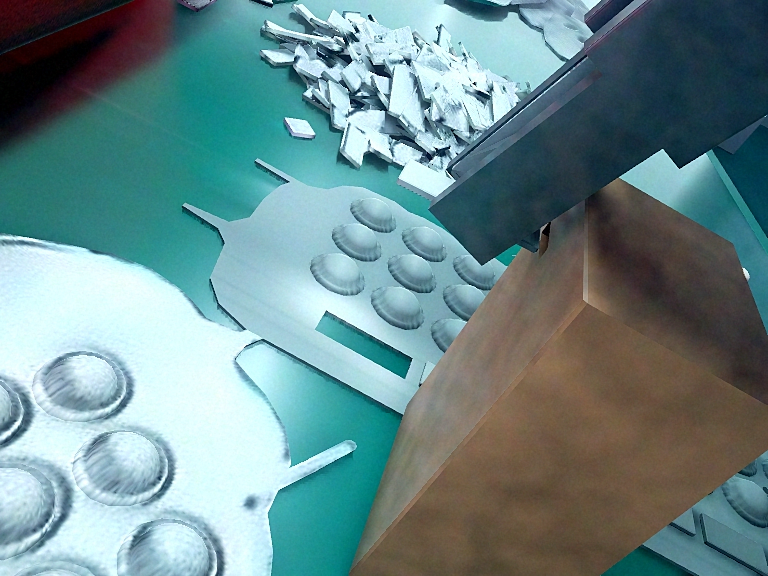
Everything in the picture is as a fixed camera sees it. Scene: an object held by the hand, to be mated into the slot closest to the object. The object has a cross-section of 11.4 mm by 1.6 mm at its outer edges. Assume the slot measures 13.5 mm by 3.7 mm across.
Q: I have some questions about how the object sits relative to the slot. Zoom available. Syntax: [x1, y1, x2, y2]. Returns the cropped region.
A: [370, 110, 610, 350]
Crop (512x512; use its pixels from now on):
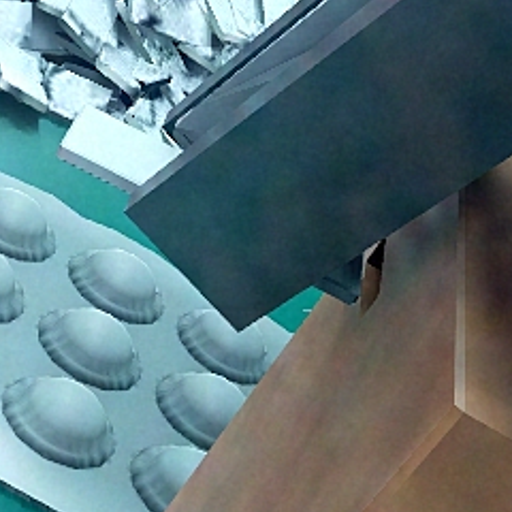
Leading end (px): (359, 275)
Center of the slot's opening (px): (372, 277)
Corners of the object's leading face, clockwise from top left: (365, 243), (361, 295), (352, 308), (357, 256)
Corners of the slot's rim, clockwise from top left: (386, 233), (379, 295), (357, 323), (366, 260)
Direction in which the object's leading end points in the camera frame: [0.89, 0.45, 0.02]
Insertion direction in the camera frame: [0.87, 0.49, 0.04]
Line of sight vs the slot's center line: 78 degrees
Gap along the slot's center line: 1 mm
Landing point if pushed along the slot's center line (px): (371, 281)
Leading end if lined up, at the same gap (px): (360, 270)
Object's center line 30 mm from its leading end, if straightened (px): (95, 124)

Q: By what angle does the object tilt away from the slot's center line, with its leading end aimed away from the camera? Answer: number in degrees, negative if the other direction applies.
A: 0

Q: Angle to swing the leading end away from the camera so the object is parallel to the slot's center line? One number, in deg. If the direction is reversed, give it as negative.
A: 0

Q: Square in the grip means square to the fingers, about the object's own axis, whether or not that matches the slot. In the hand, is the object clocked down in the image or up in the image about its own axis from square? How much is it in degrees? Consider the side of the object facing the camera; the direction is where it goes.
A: Up, 1 degree

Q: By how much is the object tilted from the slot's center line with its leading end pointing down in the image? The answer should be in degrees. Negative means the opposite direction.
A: -3
